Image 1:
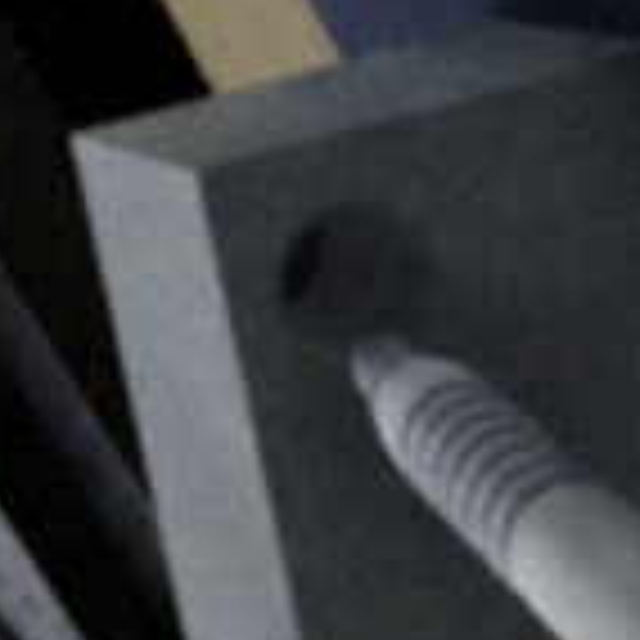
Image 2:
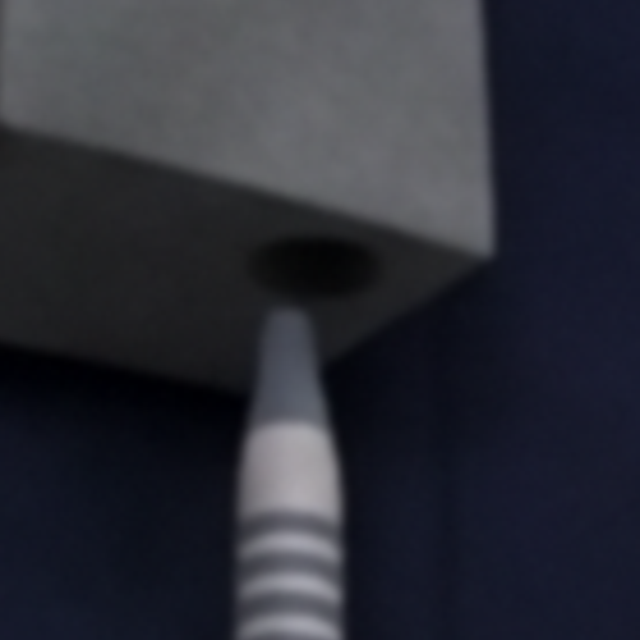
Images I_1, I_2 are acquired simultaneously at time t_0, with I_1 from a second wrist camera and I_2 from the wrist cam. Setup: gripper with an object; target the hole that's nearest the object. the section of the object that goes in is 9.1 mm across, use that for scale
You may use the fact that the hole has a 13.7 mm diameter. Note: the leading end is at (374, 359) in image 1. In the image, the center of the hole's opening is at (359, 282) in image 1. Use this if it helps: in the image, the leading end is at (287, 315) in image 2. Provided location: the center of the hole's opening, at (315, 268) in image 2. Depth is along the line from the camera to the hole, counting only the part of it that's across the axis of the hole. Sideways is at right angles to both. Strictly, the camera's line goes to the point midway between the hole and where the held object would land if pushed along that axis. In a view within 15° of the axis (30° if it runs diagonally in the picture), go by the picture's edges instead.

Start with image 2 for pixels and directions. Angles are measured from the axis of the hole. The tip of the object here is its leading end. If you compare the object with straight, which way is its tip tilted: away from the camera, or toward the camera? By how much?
Away from the camera, 8 degrees

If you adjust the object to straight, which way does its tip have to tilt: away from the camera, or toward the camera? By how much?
Toward the camera, 8 degrees

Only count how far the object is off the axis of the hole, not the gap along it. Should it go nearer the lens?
No

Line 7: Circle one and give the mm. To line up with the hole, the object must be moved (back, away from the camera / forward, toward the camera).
Back, away from the camera, 5 mm

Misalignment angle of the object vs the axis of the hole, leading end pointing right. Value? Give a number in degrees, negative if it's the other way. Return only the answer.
0

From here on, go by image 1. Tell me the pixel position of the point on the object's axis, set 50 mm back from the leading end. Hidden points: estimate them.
(569, 546)

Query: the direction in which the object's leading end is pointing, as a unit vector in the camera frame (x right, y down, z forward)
[-0.27, -0.12, 0.95]

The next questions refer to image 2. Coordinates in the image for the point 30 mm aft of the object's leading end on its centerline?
(289, 591)

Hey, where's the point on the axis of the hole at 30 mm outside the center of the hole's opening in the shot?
(316, 549)

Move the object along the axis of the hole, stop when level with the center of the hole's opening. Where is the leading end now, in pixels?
(287, 246)

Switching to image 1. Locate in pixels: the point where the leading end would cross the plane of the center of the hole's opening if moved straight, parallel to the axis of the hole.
(340, 345)
